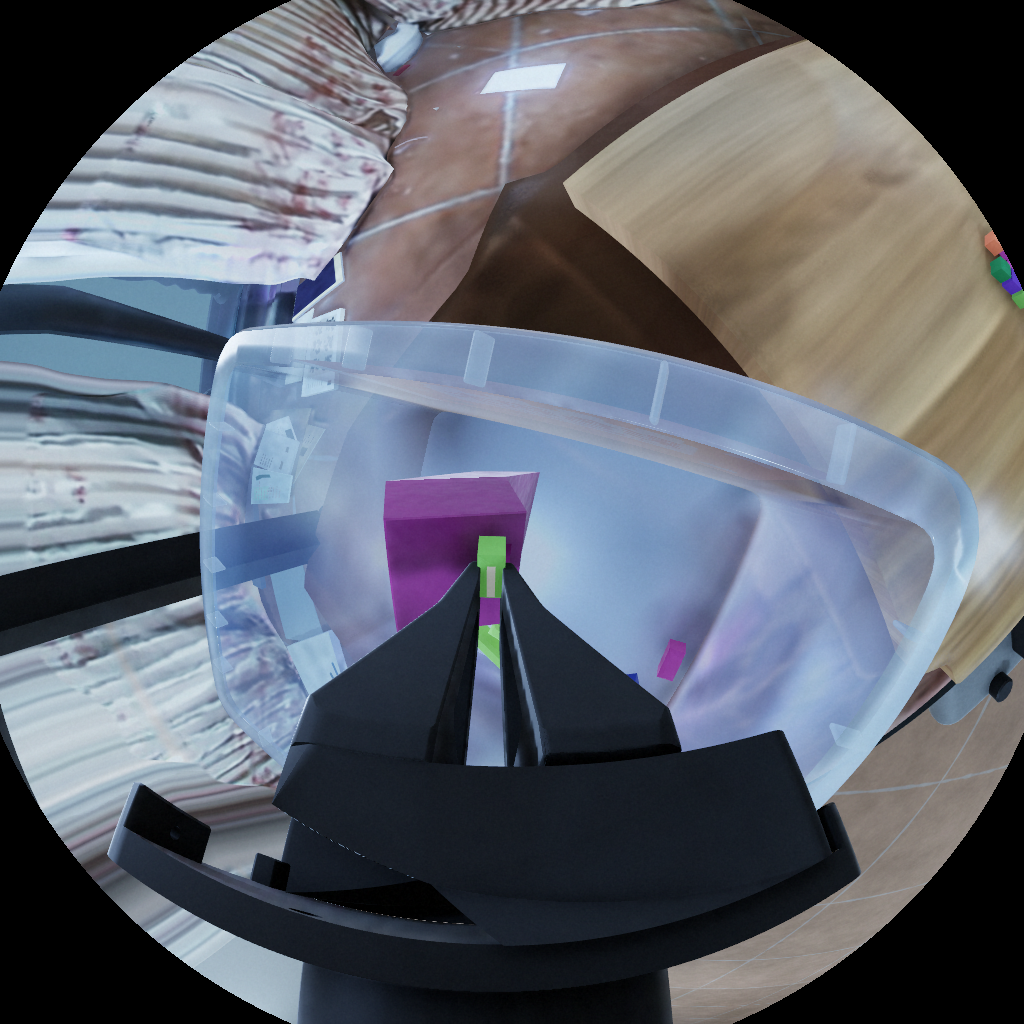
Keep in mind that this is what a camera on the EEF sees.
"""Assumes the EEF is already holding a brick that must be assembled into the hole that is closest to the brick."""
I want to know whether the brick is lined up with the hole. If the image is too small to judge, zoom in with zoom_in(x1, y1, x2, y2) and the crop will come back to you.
zoom_in(410, 480, 560, 630)
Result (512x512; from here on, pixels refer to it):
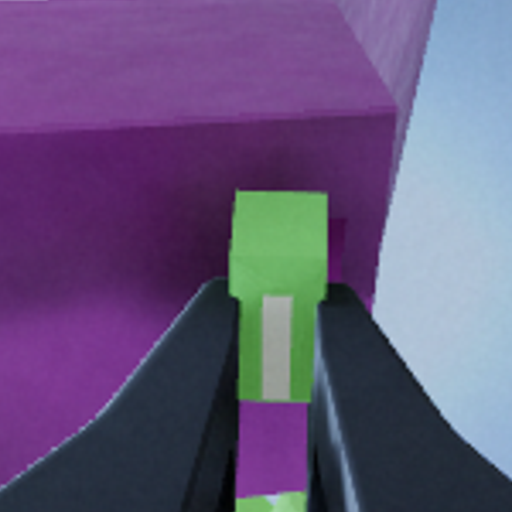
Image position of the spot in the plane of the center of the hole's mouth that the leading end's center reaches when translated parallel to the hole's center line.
(270, 240)
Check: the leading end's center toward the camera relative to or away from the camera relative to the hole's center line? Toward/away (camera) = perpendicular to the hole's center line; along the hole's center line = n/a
Toward
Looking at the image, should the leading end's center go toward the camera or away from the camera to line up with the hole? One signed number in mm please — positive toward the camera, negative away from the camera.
-7.2
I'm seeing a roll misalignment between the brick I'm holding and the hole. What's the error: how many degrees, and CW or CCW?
3° CCW
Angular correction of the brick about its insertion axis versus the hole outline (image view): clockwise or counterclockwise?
clockwise
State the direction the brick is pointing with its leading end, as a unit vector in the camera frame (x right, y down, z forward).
[-0.02, -0.50, 0.87]
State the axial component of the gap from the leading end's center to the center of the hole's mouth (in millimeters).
4.0 mm
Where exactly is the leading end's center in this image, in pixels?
(279, 265)
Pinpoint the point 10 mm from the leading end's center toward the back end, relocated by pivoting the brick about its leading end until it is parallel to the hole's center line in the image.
(305, 333)
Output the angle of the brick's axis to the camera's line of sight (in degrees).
37°
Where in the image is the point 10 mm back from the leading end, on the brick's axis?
(277, 335)
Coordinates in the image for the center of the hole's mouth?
(291, 296)
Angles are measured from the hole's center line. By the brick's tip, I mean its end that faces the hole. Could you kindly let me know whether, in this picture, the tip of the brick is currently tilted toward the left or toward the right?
The tip is tilted toward the right.
